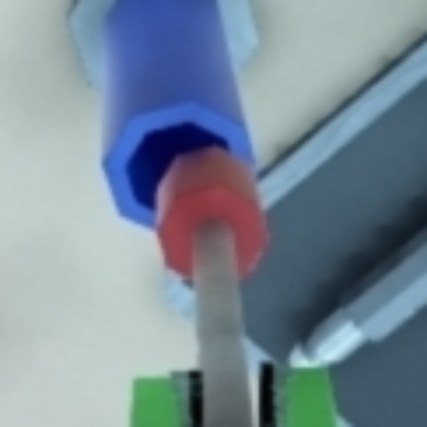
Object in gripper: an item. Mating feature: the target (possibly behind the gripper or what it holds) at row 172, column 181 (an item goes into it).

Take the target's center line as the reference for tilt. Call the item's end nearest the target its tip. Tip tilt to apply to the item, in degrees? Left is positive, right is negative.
+2°
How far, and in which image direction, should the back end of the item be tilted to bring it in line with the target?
2° to the right
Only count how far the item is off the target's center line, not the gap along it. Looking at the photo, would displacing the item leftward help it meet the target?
Yes
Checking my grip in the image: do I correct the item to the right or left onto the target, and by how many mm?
Left, 5 mm
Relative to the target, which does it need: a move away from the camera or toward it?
away
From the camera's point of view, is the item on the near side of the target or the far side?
The near side.
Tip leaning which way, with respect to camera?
Away from the camera.
